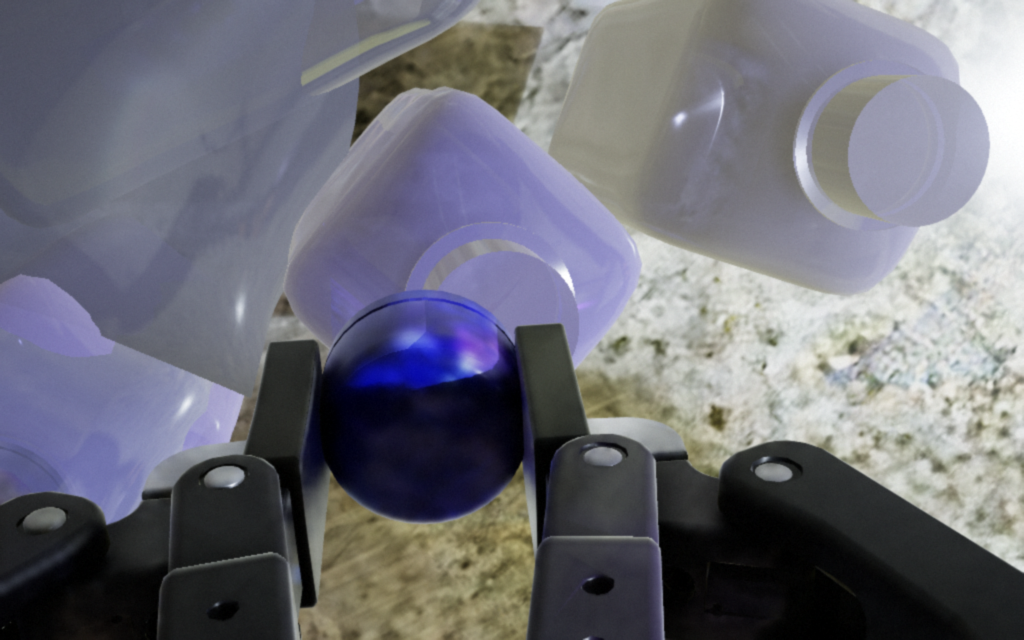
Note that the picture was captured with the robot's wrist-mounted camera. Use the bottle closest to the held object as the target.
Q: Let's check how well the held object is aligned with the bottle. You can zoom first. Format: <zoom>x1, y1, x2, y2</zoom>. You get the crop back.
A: <zoom>130, 30, 700, 600</zoom>
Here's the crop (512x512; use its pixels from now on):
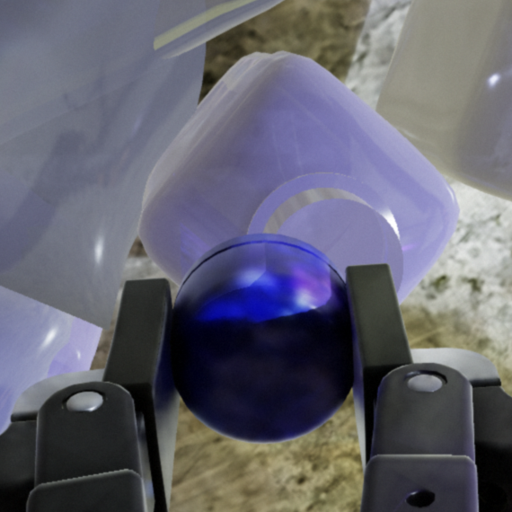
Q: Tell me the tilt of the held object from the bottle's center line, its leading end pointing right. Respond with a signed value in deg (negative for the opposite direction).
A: 4
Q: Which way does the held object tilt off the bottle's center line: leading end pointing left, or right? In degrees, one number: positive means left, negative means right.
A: -4
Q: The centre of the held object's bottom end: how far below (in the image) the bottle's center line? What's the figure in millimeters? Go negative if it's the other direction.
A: 4.8
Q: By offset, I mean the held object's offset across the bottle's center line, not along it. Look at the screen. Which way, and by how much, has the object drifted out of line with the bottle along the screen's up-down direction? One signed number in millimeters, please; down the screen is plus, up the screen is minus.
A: +4.8 mm
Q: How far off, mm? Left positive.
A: 14.6 mm
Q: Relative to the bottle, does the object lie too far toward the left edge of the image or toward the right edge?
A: It lies too far toward the left edge.
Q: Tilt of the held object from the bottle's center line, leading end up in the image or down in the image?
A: up
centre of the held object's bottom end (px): [264, 315]
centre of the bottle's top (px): [335, 267]
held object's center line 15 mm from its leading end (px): [264, 357]
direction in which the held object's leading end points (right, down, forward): [-0.07, -0.40, 0.91]
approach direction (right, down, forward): [-0.14, -0.19, 0.97]
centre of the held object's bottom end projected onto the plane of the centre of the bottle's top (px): [257, 294]
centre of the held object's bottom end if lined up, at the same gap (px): [348, 285]
